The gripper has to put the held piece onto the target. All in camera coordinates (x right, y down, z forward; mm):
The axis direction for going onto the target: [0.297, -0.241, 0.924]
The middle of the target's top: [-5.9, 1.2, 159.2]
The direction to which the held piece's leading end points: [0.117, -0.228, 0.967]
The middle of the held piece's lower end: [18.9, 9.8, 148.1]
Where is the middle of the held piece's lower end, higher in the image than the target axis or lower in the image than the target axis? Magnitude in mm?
Lower, 5.5 mm
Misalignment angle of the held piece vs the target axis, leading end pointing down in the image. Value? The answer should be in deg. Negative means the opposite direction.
+1
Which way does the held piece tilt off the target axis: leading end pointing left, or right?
Left
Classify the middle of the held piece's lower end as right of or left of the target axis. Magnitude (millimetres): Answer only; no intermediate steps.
Right, 27.5 mm
